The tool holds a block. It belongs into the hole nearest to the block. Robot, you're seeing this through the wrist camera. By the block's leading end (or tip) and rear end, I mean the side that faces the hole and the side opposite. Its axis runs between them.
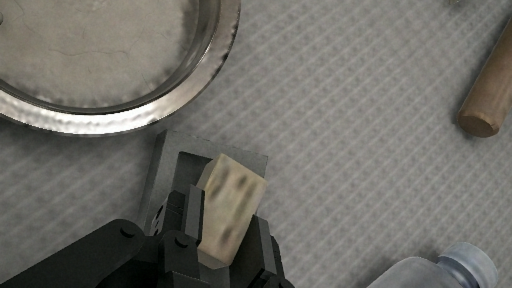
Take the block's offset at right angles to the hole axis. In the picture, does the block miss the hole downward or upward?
It misses downward in the picture.
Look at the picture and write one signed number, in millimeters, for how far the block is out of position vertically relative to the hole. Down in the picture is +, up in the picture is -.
+6.0 mm
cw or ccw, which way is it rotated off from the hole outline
cw
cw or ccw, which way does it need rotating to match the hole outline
ccw
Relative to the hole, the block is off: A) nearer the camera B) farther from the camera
B
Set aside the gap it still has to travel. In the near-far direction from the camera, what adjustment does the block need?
Move it nearer the camera.
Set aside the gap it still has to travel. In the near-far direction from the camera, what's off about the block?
It's too far from the camera.
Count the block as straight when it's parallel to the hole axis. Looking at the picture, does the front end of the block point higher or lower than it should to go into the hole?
lower
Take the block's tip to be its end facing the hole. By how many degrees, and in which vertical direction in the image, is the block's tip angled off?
13° down
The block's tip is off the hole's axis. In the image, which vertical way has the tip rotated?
Down
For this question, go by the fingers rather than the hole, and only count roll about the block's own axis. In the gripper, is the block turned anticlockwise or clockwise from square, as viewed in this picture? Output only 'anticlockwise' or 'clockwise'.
clockwise
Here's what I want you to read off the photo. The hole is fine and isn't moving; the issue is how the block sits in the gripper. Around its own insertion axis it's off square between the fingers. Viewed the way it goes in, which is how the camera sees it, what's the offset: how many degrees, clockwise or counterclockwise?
5 degrees clockwise
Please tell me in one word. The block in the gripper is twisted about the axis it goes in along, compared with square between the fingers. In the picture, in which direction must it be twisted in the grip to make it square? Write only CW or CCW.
CCW
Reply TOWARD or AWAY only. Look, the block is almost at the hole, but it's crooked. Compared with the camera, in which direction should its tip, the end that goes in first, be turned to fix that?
AWAY
